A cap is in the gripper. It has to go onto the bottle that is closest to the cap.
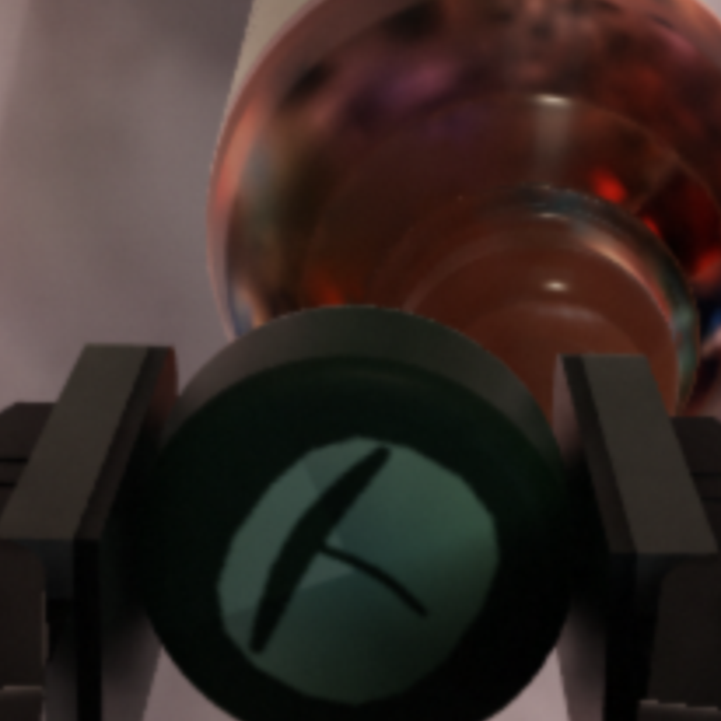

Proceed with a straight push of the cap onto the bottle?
Not yet. Tilt the cap's back end 4° farther from the camera, pivoting on its leading end. Move the cap 14.9 mm right and 5.4 mm farther from the camera. Then slide it straight on.
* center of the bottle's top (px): (540, 410)
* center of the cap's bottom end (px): (362, 485)
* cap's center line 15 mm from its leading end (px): (359, 572)
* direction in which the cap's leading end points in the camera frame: [0.01, -0.20, 0.98]
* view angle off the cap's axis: 23°
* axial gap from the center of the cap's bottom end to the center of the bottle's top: 22.9 mm
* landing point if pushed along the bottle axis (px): (365, 367)
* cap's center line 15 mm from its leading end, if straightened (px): (360, 584)
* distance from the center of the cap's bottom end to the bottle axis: 15.9 mm
